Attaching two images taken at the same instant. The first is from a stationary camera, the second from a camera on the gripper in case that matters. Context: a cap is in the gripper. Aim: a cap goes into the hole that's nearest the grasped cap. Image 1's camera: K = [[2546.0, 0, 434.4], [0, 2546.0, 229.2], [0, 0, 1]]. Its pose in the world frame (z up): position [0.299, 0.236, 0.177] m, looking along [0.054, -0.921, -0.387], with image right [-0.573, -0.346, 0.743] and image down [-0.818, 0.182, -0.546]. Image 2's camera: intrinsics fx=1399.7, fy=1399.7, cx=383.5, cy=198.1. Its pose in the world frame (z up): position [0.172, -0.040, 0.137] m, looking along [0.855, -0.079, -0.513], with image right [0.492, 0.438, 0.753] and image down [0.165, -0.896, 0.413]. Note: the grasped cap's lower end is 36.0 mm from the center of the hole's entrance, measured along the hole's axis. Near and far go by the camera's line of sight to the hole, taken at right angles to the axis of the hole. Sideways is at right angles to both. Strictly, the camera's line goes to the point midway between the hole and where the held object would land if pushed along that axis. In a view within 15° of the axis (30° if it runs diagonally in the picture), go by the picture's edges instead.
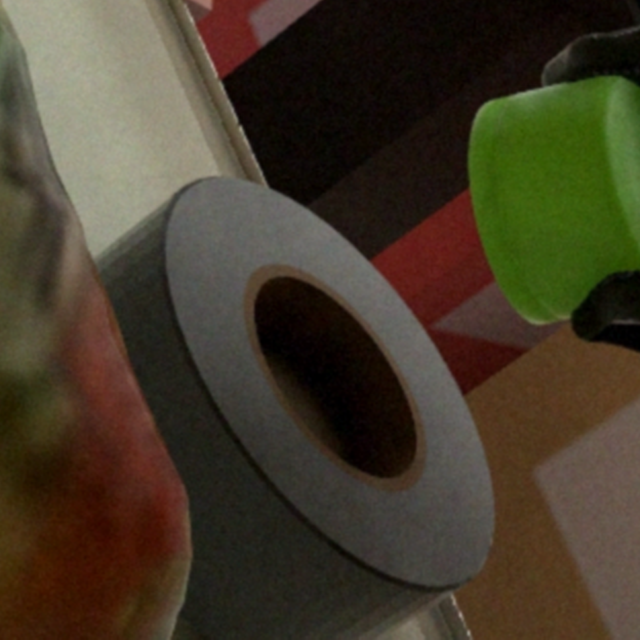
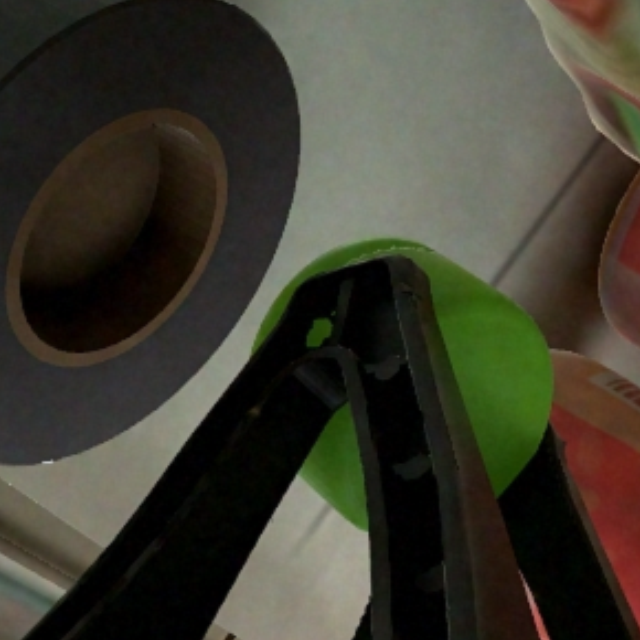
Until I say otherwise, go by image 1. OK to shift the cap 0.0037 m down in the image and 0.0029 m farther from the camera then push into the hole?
Not yet. Tilt the cap's rear end 21.2 degrees up in the image, pivoting on its leading end. Then make that move, and push it straight in.
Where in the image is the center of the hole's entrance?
(337, 375)
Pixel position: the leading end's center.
(515, 212)
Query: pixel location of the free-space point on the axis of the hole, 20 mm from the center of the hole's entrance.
(447, 296)
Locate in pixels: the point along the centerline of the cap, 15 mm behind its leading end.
(622, 187)
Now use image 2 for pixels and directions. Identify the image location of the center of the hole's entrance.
(124, 240)
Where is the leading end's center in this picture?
(359, 354)
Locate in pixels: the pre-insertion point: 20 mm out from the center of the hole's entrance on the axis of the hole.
(233, 312)
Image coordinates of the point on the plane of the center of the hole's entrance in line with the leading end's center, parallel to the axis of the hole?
(152, 223)
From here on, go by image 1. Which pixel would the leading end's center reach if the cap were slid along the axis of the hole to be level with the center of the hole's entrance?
(313, 359)
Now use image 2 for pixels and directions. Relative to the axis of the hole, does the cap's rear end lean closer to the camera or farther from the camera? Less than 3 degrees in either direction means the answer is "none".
closer
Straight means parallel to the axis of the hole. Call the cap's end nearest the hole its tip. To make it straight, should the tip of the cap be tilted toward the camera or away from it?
The tip should be tilted 21.0° toward the camera.
